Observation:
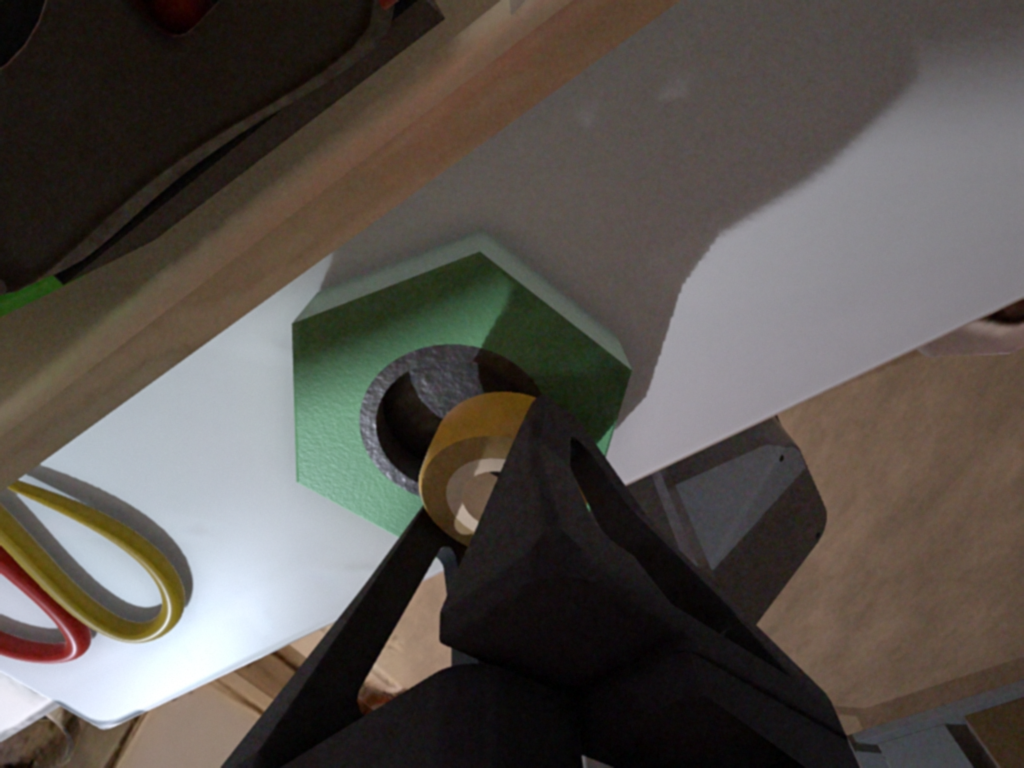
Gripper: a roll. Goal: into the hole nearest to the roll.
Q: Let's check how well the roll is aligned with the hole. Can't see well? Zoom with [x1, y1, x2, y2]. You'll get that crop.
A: [320, 140, 840, 660]
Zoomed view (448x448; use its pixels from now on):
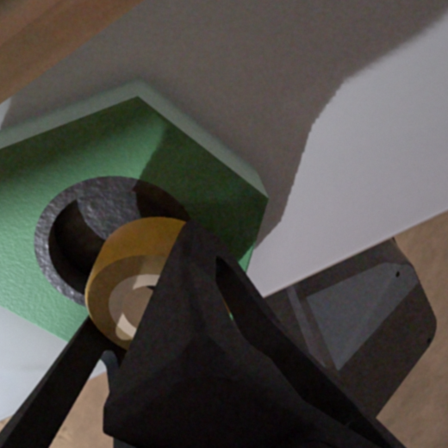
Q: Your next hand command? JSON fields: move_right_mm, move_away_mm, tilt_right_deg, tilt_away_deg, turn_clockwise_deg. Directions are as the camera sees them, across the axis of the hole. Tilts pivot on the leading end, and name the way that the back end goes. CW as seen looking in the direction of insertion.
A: {"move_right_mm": -15.9, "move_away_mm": -3.3, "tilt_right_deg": 9, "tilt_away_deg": -4, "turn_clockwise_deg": 0}
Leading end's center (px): (164, 270)
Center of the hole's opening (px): (116, 250)
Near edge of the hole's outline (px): (117, 189)
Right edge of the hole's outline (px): (184, 252)
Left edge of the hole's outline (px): (47, 247)
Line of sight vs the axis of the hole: 34°
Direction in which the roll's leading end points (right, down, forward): [0.14, -0.54, 0.83]
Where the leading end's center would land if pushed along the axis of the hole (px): (164, 260)
